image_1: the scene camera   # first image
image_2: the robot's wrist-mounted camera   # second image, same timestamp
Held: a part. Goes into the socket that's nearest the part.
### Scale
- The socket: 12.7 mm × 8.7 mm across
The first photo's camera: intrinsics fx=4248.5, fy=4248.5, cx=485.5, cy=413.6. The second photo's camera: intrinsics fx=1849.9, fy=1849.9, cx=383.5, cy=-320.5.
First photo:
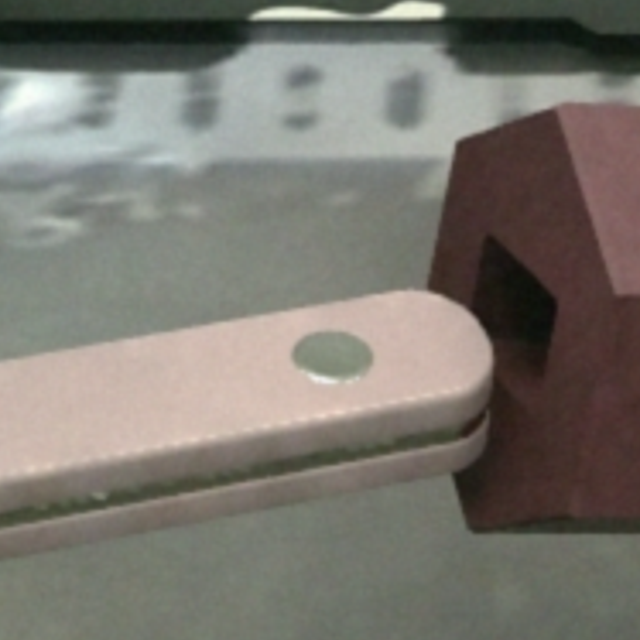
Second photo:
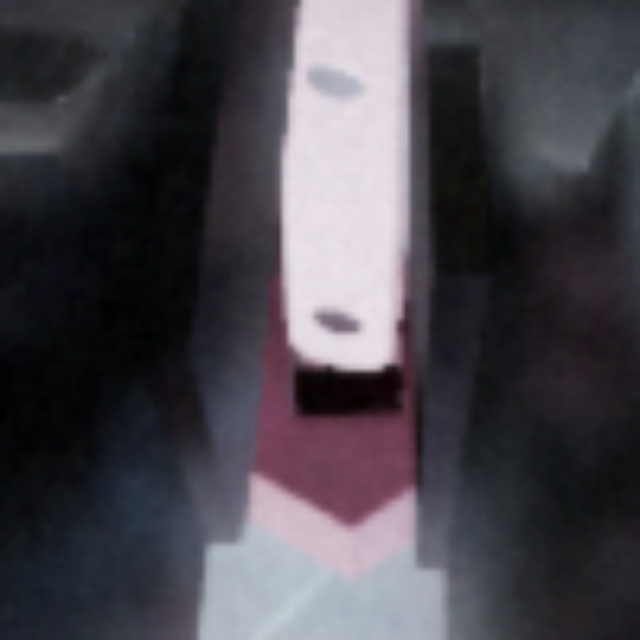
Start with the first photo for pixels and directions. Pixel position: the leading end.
[483, 371]

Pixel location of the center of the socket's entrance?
[510, 322]

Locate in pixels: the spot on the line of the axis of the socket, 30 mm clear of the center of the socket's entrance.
[100, 313]

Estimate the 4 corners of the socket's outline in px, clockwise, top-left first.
[486, 228], [559, 300], [534, 418], [463, 342]

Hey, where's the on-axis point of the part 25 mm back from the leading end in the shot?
[138, 433]

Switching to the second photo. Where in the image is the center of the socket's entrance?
[347, 374]

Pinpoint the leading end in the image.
[346, 337]

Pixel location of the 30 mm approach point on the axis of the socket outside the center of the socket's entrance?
[344, 301]

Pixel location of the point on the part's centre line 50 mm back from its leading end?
[345, 91]

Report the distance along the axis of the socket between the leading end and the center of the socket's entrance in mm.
1.3 mm

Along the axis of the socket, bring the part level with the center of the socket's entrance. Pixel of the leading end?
[346, 340]

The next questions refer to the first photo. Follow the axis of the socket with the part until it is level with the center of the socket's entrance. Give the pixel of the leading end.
[500, 371]

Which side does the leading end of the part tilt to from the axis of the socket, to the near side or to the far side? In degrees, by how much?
near side, 5.6 degrees

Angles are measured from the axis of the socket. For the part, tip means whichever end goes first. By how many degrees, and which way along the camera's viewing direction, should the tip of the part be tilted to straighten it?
5.6° away from the camera

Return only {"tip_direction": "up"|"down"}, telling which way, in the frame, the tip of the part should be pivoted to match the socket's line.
{"tip_direction": "down"}

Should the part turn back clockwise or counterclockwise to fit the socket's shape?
counterclockwise

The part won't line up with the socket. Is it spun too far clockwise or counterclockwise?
It's spun 14.7° too far clockwise.

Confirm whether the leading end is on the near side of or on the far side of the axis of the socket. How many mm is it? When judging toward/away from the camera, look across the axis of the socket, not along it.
far side, 1.4 mm
